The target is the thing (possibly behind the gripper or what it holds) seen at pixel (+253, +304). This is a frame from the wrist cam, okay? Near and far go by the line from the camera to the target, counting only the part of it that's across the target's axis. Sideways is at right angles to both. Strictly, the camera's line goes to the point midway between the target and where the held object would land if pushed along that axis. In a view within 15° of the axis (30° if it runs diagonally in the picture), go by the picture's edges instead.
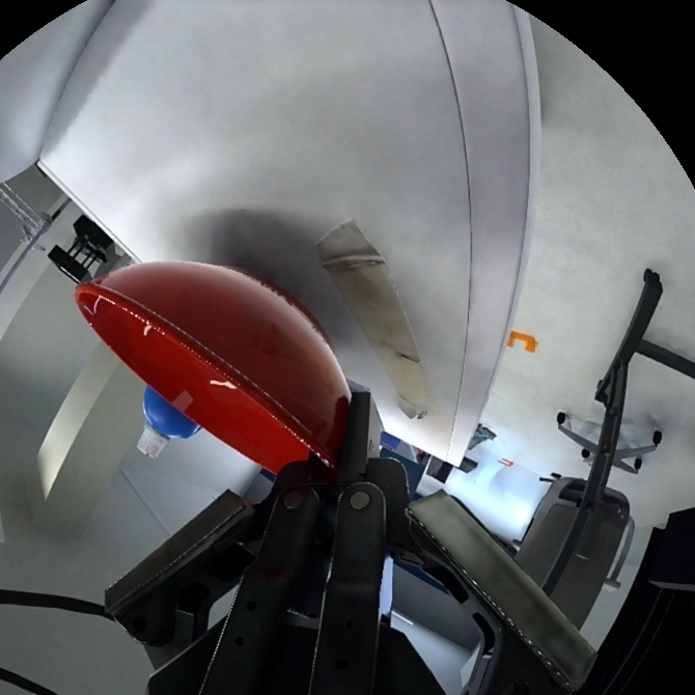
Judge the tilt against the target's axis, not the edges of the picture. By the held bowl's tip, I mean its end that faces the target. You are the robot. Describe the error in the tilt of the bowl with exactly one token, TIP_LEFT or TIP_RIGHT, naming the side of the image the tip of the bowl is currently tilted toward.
TIP_RIGHT
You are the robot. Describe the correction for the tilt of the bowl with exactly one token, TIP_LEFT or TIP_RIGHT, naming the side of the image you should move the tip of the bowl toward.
TIP_LEFT
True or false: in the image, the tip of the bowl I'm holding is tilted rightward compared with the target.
True
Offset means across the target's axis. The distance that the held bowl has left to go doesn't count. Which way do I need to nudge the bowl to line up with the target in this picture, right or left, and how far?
Left, 13.3 mm
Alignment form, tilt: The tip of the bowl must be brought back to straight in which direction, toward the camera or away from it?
The tip must be brought back 9° toward the camera.
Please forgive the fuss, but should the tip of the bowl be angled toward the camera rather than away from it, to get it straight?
Yes
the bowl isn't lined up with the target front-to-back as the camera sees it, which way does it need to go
back, away from the camera
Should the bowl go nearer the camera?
No
